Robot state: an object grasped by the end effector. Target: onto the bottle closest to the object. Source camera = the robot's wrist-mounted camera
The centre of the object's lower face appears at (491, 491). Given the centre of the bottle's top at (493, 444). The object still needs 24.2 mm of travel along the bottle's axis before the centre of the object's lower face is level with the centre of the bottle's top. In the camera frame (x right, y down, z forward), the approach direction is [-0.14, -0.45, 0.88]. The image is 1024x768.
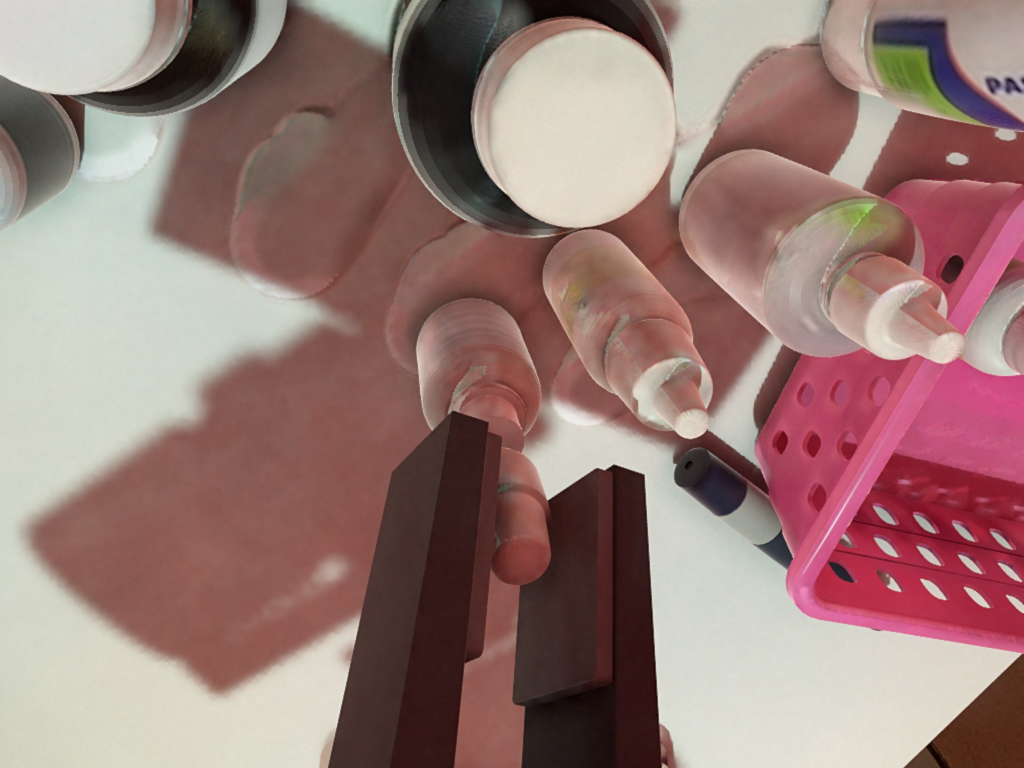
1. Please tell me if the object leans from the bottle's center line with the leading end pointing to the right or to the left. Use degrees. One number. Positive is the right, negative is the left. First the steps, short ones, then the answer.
Leading end at (491, 491)
20 mm back along its center line: (516, 548)
If it were straight, that would be at (505, 558)
The difference has a component of 12.8 px to the right
At about 5.81 px/mm, that's 12.8 / 5.81 = 2.2 mm
Its rear end leans asin(2.2 / 20) = 6° that way, so its leading end points to the left
Answer: -6

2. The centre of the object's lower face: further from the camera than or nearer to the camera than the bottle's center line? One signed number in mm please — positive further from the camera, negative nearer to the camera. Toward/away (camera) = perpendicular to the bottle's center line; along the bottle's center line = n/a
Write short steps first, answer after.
Leading end at (491, 491), bottle at (493, 444)
Gap along the axis ≈ 24.2 mm
Pushed straight on, it lands at (478, 428)
Its miss has a component of 18.3 px nearer to the camera
Scale that way ≈ 3.81 px/mm
Offset = 18.3 / 3.81 = 4.8 mm
Answer: -4.8

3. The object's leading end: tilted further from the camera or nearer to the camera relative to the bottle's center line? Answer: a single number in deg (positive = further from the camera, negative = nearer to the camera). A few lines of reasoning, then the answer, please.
Leading end at (491, 491)
20 mm back along its center line: (516, 548)
If it were straight, that would be at (505, 558)
The difference has a component of 6.0 px nearer to the camera
At about 4.53 px/mm, that's 6.0 / 4.53 = 1.3 mm
Its rear end leans asin(1.3 / 20) = 4° that way, so its leading end points further from the camera
Answer: 4

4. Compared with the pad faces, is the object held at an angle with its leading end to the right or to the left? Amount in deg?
0°
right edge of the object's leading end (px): (539, 477)
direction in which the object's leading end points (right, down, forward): [-0.24, -0.37, 0.90]
